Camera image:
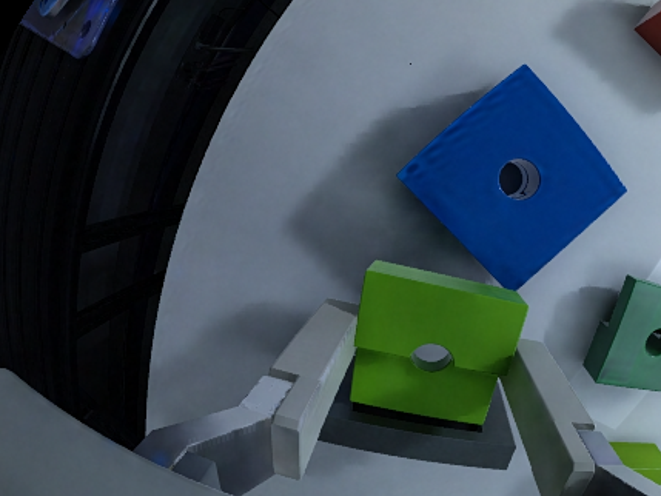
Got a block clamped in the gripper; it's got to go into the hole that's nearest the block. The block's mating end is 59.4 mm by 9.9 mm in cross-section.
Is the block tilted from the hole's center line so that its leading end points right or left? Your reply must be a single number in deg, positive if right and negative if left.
-1

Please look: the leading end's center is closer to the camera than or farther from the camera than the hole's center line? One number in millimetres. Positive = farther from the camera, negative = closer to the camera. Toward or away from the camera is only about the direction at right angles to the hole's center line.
0.1

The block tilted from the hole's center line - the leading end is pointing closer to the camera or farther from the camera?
Closer

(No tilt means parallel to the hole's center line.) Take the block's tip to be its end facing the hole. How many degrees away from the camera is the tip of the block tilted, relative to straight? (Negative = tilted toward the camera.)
-3°
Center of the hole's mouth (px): (416, 415)
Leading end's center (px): (417, 408)
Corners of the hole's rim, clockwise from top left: (353, 396), (480, 418), (482, 432), (348, 410)
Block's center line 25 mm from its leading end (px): (428, 359)
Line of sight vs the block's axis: 57 deg
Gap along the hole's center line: 4.2 mm
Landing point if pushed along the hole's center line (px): (415, 415)
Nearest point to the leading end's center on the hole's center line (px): (418, 408)
